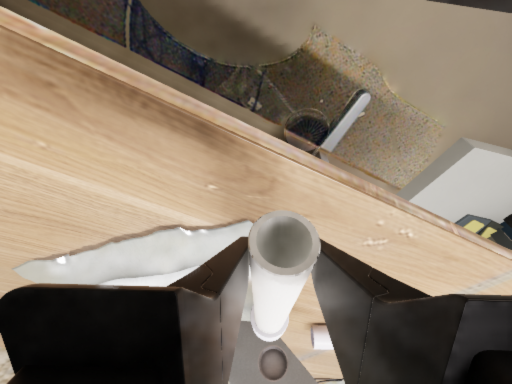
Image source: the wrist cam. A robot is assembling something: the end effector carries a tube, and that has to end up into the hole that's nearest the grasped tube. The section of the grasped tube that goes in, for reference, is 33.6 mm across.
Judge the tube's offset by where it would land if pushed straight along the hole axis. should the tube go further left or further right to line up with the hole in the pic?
further left
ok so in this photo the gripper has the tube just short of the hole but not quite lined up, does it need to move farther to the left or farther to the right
farther to the left
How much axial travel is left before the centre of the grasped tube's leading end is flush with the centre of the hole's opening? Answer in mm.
Hard to tell when looking along the axis: probably 77 to 113 mm. A look from the side would help.
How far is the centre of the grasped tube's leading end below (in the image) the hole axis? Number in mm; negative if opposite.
-12
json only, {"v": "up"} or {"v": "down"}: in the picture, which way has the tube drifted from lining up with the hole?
{"v": "up"}
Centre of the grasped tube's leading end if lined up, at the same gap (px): (267, 335)
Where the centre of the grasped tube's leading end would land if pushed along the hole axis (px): (274, 350)
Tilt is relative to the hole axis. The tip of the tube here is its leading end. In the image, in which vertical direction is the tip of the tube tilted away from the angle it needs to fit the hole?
Up
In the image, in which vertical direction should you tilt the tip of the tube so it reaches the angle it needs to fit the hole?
Down
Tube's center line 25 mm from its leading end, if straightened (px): (267, 310)
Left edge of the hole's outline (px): (258, 362)
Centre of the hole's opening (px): (272, 362)
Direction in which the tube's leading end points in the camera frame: [0.02, 0.60, 0.80]
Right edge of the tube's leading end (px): (286, 320)
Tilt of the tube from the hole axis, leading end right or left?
Left
